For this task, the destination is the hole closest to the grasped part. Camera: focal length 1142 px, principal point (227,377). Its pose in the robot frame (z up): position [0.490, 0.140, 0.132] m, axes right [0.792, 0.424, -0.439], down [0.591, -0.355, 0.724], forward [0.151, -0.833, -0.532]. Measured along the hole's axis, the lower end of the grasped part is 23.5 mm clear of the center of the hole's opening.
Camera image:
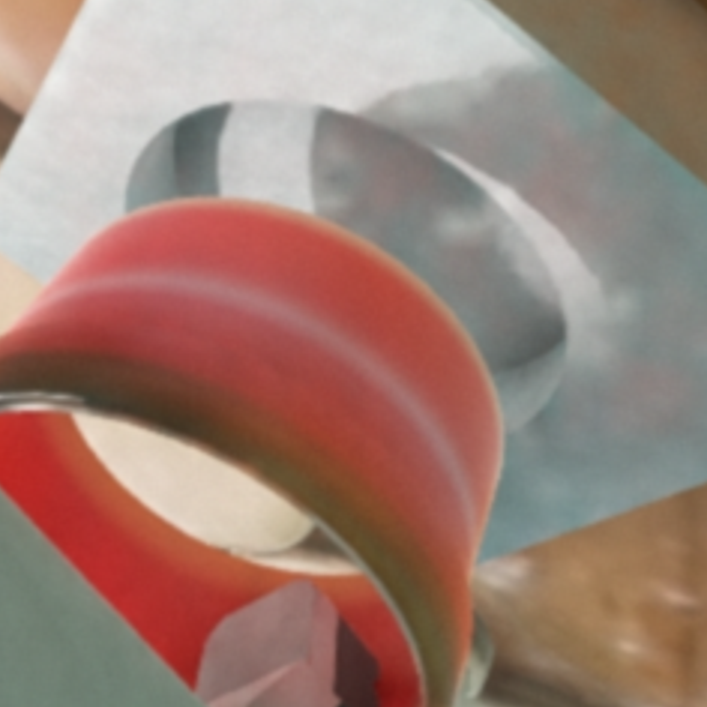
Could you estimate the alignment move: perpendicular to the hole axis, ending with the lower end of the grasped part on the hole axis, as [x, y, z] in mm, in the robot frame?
[0.8, -0.6, 0.0]
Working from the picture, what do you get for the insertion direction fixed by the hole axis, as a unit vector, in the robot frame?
[0.00, 0.00, -1.00]
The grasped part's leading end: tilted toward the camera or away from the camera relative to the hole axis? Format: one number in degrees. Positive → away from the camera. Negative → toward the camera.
14
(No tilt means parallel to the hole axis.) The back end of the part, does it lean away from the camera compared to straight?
No
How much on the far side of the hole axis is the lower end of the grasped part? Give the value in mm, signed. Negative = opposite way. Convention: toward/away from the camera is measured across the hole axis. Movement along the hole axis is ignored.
-0.7
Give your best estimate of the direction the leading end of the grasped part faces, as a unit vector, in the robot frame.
[0.04, -0.23, -0.97]
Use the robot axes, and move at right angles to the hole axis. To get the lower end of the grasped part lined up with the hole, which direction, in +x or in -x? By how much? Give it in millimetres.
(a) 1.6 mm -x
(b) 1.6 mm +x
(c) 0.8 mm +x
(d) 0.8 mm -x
c
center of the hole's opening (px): (330,296)
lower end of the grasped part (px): (261,409)
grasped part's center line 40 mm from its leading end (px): (140,631)
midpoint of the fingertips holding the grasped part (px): (336,675)
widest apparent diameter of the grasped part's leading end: 484 px
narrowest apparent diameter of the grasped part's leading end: 346 px
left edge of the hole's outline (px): (127,181)
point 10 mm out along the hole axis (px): (303,344)
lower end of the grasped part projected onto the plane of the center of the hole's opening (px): (328,291)
